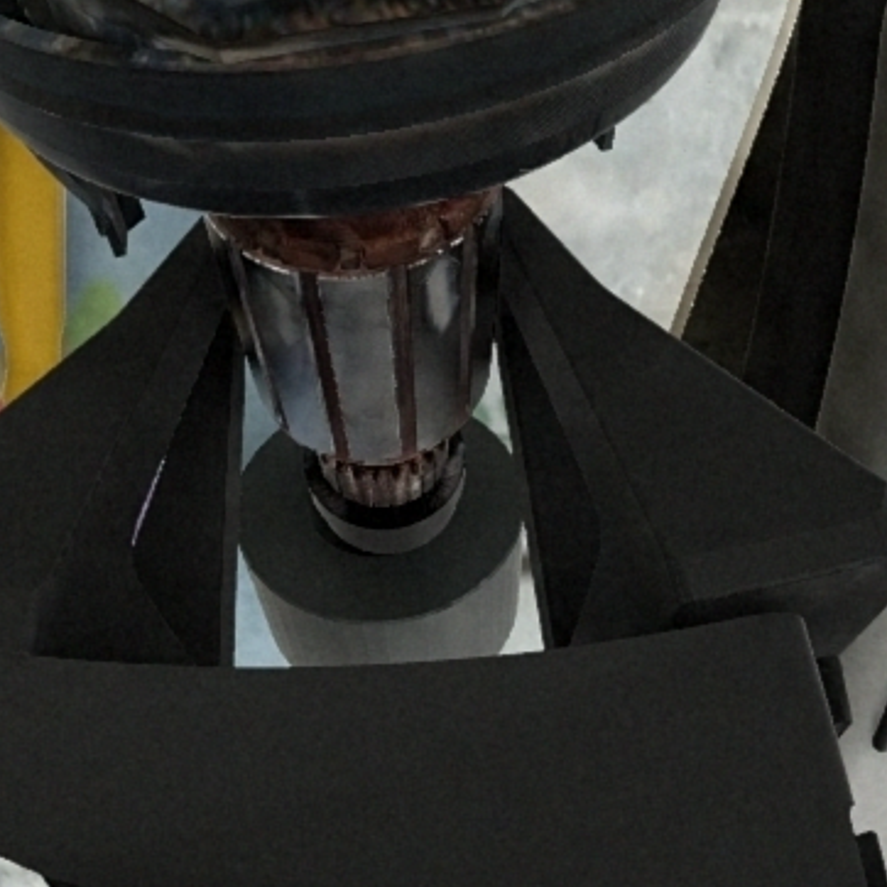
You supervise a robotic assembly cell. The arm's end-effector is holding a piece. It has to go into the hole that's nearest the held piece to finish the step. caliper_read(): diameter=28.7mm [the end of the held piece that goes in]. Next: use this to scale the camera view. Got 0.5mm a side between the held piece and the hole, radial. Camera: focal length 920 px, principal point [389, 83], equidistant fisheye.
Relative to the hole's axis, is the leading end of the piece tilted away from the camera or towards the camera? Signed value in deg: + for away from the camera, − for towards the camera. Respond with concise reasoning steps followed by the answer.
Leading end at [388, 493]
50 mm back along its center line: [372, 360]
If it were straight, that would be at [365, 307]
The difference has a component of 47.9 px towards the camera
At about 4.53 px/mm, that's 47.9 / 4.53 = 10.6 mm
Its back end leans asin(10.6 / 50) = 12° that way, so its leading end points away from the camera
Answer: 12
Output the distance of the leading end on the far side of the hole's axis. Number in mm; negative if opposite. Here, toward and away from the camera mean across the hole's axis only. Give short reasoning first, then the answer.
Leading end at [388, 493], hole at [377, 497]
Gap along the axis ≈ 12.4 mm
Pushed straight in, it lands at [392, 527]
Its miss has a component of 31.7 px towards the camera
Scale that way ≈ 3.88 px/mm
Offset = 31.7 / 3.88 = 8.2 mm
Answer: -8.2
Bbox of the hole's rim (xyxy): [306, 443, 449, 556]
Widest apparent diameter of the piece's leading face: 137 px
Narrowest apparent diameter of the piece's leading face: 121 px
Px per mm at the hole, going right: 4.8
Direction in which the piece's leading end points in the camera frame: [0.05, 0.75, 0.65]
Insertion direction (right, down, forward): [0.07, 0.87, 0.48]
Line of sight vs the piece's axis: 24 degrees
